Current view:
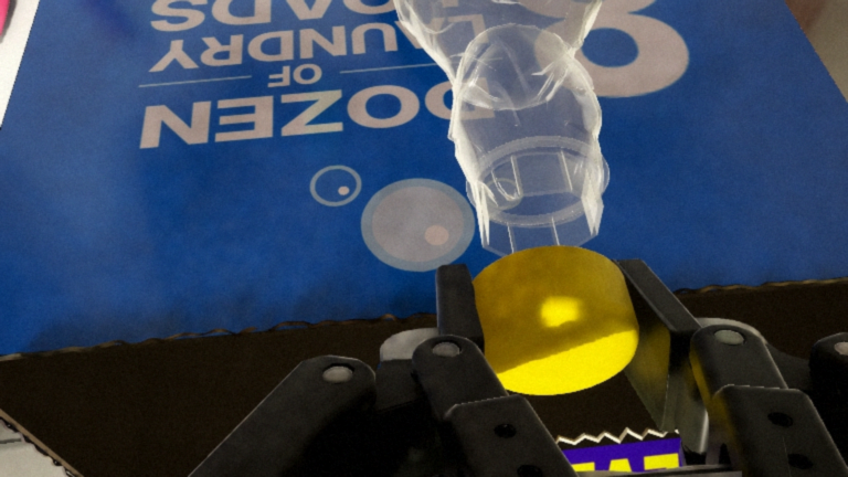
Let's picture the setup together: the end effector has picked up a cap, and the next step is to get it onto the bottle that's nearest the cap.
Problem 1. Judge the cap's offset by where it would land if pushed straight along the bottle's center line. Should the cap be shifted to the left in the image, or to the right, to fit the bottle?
It should be shifted to the right.
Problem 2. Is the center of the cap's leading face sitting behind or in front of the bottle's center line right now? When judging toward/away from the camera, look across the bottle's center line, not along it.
in front
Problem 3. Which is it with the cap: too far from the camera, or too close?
Too close to the camera, 3.8 mm.
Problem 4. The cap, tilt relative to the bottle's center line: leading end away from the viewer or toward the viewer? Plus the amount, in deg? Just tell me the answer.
away, 7°
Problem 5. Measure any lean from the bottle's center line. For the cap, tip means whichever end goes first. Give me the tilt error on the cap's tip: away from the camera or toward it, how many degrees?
Away from the camera, 7°
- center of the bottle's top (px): (541, 228)
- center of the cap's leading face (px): (544, 296)
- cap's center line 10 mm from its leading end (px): (552, 333)
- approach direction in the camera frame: [-0.09, -0.81, 0.58]
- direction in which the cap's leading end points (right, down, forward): [-0.06, -0.74, 0.67]
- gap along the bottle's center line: 20.6 mm
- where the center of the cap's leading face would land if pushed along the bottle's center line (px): (528, 221)
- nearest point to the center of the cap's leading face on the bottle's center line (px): (558, 302)
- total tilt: 7°
